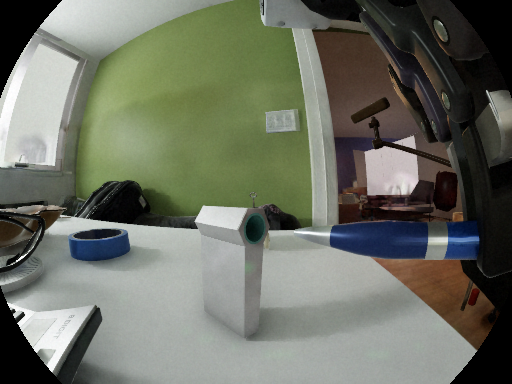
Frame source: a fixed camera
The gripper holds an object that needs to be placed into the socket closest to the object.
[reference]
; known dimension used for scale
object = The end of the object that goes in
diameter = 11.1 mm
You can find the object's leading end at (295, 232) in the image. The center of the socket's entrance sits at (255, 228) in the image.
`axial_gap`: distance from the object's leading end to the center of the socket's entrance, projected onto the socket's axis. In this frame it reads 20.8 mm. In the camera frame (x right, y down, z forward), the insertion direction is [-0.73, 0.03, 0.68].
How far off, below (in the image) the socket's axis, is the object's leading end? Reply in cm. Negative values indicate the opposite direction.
-0.04
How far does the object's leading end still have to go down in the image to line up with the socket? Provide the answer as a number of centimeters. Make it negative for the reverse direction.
0.04
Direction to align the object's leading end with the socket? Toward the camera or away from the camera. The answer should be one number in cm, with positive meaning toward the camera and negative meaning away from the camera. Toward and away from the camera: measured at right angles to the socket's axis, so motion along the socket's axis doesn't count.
-0.08
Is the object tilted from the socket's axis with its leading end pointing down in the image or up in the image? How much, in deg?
0°
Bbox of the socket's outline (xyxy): [245, 215, 264, 241]
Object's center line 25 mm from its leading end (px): (362, 238)
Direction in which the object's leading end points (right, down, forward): [-0.73, 0.03, 0.68]
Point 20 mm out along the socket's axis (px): (294, 233)
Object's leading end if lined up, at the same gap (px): (296, 233)
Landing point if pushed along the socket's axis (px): (254, 227)
